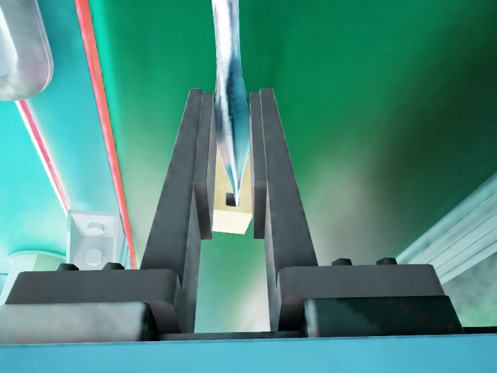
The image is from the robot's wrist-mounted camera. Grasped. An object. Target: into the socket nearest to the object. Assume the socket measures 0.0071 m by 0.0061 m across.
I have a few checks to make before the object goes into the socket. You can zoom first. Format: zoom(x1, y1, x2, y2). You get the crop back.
zoom(200, 160, 300, 260)
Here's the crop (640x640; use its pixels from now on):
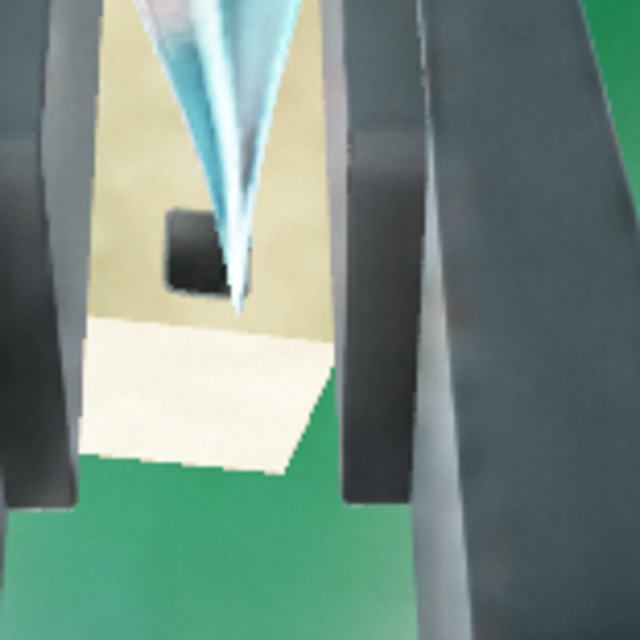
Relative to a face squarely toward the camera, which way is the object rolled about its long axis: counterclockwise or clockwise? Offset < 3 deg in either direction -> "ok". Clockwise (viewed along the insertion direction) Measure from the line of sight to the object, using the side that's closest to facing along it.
counterclockwise
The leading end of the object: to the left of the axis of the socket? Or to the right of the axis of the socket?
right
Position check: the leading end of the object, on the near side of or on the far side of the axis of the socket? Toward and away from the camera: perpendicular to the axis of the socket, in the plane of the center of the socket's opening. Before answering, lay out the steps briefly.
Leading end at (235, 296), socket at (207, 254)
Gap along the axis ≈ 7.8 mm
Pushed straight in, it lands at (215, 349)
Its miss has a component of 87.2 px to the near side
Scale that way ≈ 11.27 px/mm
Offset = 87.2 / 11.27 = 7.7 mm
Final answer: near side
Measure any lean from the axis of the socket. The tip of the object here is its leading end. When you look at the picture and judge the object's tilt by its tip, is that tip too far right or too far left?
The tip is too far right.
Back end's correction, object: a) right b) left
a
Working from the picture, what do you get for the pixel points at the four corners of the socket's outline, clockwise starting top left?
(169, 210), (246, 219), (245, 298), (166, 289)
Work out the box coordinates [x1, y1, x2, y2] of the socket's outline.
[166, 210, 246, 298]
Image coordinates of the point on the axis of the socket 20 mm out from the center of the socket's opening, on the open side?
(259, 103)
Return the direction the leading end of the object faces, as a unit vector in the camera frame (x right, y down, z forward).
[0.00, 0.55, 0.83]
